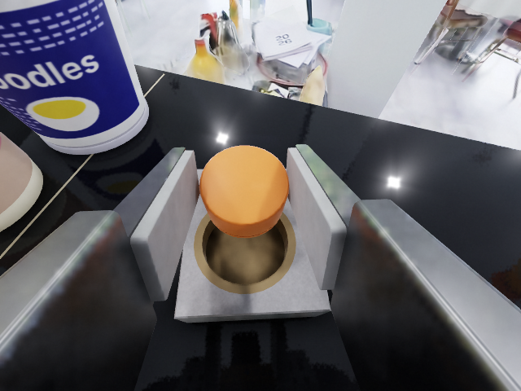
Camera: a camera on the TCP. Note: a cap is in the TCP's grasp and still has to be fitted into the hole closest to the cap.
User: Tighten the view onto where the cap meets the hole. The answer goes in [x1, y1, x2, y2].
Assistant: [160, 100, 380, 320]
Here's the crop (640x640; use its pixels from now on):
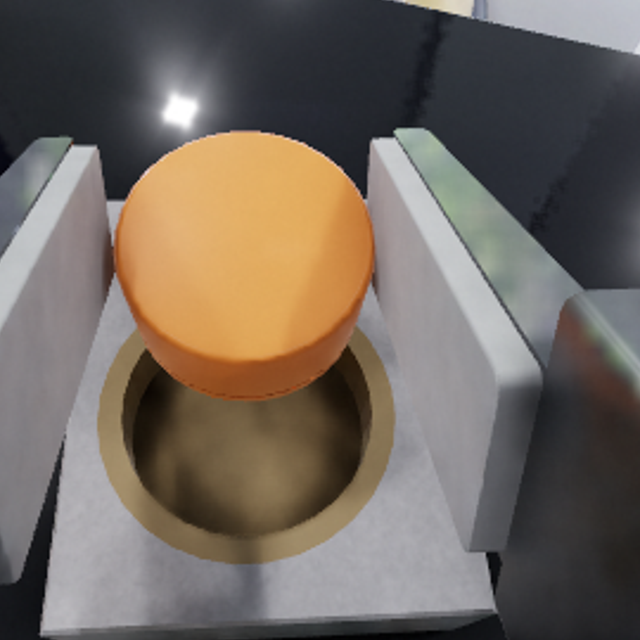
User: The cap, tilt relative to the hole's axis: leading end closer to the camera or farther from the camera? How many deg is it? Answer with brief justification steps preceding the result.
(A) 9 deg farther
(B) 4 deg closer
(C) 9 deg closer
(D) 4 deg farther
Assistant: If it were straight, the cap would be seen about 31° from end-on
It's seen about 22° from end-on
Its back end leans 31 - 22 = 9° closer to the camera, so its leading end points farther from the camera
Answer: A
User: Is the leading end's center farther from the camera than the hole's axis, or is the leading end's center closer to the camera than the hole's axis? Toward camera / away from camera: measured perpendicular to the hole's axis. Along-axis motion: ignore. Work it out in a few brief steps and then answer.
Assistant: Leading end at (247, 291), hole at (248, 406)
Gap along the axis ≈ 12.3 mm
Pushed straight in, it lands at (248, 330)
Its miss has a component of 75.2 px farther from the camera
Scale that way ≈ 5.94 px/mm
Offset = 75.2 / 5.94 = 12.7 mm
Answer: Farther
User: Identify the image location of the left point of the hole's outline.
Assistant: (121, 409)
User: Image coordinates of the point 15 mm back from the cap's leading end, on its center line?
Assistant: (246, 245)
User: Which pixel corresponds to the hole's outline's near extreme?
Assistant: (249, 537)
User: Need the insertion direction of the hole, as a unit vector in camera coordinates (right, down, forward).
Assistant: [-0.05, 0.53, 0.85]
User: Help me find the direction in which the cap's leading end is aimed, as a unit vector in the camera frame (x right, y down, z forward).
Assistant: [-0.05, 0.40, 0.92]
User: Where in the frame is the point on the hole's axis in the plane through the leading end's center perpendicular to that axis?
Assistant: (247, 372)
